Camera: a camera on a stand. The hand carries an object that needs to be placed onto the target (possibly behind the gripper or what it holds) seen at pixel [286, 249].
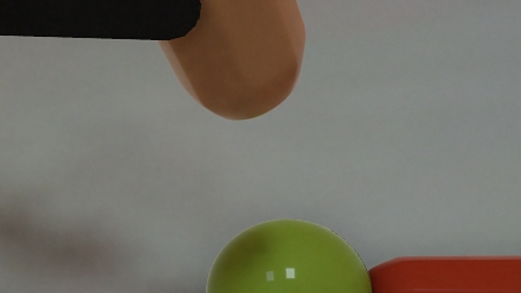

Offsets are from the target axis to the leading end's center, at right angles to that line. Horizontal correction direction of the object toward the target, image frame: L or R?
L
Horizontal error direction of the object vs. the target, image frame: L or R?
R
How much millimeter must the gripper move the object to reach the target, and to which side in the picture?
2.5 mm to the left
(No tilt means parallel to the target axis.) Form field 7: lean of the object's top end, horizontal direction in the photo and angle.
Left, 17°
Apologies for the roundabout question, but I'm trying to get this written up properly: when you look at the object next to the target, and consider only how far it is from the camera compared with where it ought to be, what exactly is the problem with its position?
It's too far from the camera
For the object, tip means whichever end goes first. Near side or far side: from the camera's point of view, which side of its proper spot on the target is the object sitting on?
Far side
